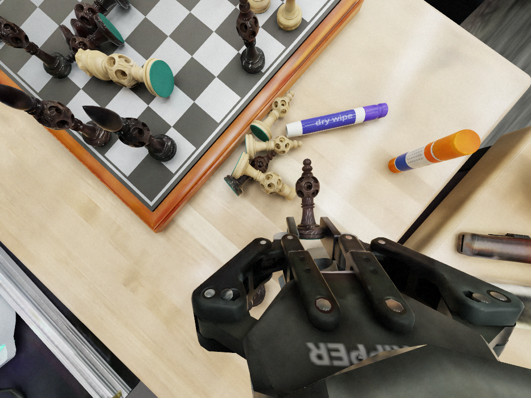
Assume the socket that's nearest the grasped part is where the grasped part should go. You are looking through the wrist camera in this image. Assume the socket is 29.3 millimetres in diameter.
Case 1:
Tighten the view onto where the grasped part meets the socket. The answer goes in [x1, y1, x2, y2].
[210, 100, 400, 290]
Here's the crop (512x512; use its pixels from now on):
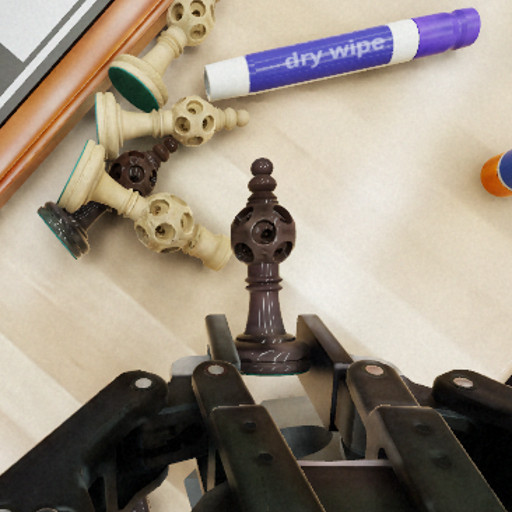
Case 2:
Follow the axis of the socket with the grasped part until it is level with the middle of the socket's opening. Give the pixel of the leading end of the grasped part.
(289, 448)
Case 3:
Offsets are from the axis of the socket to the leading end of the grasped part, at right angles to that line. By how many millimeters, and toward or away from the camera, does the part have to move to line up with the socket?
5.4 mm away from the camera.
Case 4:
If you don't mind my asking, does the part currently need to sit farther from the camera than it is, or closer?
farther
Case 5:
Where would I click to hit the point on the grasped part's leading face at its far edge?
(263, 361)
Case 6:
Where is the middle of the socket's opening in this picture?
(287, 442)
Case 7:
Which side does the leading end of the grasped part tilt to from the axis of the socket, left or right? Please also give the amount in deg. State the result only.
14° left
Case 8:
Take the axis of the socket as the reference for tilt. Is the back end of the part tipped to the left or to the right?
right
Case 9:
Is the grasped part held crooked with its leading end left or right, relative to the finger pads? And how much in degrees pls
1° right
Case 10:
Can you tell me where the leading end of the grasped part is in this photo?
(265, 368)
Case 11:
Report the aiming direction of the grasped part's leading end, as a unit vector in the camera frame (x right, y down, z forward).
[0.02, 1.00, -0.04]
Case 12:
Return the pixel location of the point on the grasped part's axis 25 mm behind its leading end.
(263, 291)
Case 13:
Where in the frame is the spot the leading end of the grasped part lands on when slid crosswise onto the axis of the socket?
(264, 365)
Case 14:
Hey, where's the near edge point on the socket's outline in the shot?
(292, 460)
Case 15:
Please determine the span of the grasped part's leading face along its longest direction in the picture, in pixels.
89
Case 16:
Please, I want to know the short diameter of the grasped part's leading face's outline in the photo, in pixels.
15
